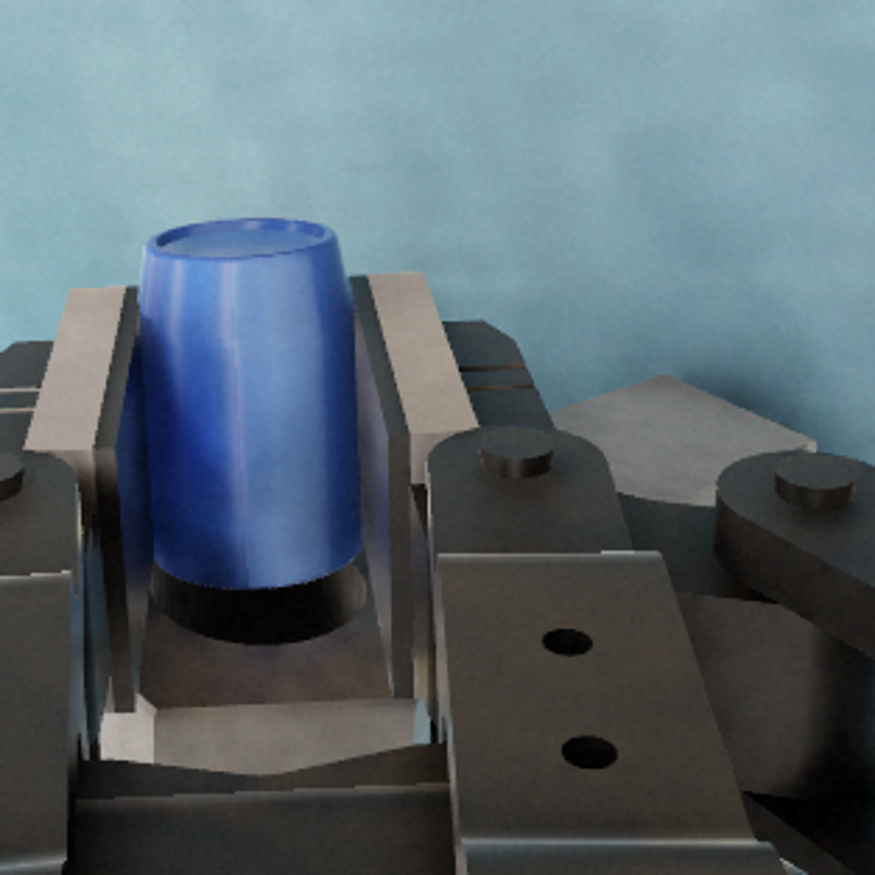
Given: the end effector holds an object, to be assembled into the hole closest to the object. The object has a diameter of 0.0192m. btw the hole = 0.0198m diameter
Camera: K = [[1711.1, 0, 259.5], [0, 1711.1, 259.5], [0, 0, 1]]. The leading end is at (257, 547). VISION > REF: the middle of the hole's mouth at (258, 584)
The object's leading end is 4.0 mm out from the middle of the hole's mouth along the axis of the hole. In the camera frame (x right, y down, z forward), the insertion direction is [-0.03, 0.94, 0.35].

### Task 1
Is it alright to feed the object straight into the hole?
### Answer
No. Tilt the object's back end 5° to the right and 8° toward the viewer, pivoting on its leading end. Then slide it straight in.
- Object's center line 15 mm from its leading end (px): (248, 389)
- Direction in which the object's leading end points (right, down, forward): [0.05, 0.97, 0.22]
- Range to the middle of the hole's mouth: 16.0 cm
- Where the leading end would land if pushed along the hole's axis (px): (256, 586)
